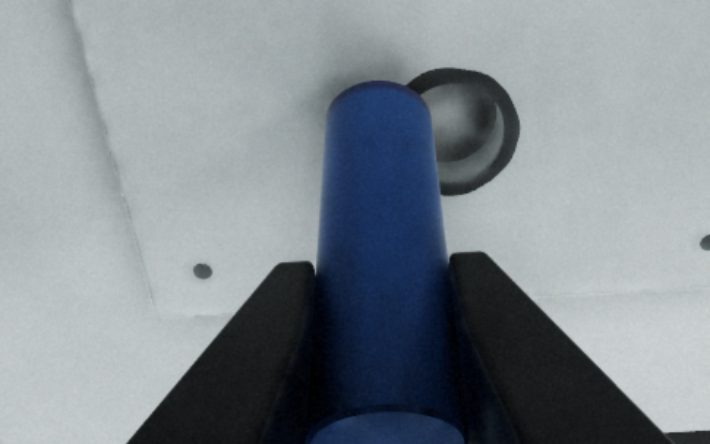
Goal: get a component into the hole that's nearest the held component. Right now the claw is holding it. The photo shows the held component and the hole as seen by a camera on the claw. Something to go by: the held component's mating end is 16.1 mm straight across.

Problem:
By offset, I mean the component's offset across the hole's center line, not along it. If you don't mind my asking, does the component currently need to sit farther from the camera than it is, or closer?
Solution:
farther

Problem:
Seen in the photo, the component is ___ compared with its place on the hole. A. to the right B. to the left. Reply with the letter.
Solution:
B

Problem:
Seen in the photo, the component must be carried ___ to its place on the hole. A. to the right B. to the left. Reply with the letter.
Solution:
A

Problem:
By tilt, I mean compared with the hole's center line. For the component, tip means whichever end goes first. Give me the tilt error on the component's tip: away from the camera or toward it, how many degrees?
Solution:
Toward the camera, 17°

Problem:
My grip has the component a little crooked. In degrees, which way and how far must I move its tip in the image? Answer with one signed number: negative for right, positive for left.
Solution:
3°

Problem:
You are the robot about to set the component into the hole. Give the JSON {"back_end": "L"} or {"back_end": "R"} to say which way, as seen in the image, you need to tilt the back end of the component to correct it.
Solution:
{"back_end": "R"}
